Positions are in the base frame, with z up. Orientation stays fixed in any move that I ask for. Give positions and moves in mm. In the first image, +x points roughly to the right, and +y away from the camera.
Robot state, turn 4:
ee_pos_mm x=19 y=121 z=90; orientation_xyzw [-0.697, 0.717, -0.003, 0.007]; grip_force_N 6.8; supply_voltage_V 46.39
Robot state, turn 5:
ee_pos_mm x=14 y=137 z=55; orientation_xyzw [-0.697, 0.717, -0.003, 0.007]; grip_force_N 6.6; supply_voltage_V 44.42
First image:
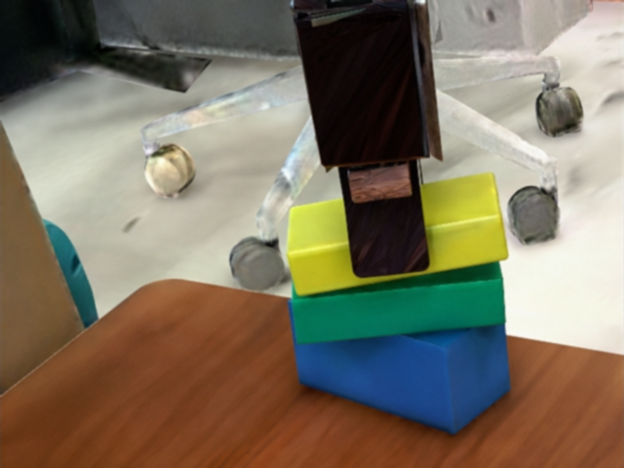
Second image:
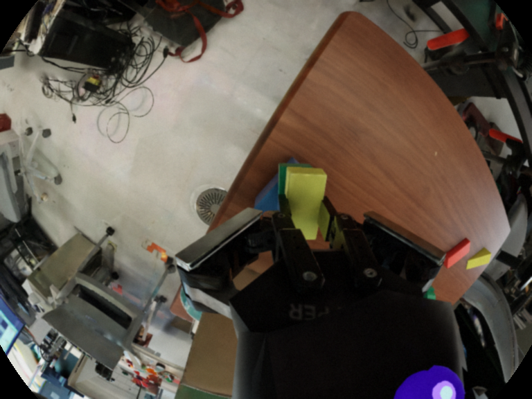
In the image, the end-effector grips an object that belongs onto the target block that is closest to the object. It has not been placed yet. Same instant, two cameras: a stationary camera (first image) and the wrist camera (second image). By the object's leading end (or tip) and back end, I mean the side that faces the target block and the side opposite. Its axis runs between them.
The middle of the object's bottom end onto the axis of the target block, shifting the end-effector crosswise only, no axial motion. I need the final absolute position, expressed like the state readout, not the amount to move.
x=12 y=142 z=55
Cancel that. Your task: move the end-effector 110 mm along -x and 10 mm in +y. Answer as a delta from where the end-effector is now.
x=-110 y=10 z=0
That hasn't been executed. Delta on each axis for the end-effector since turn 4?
x=-5 y=16 z=-35
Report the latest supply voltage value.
44.42 V
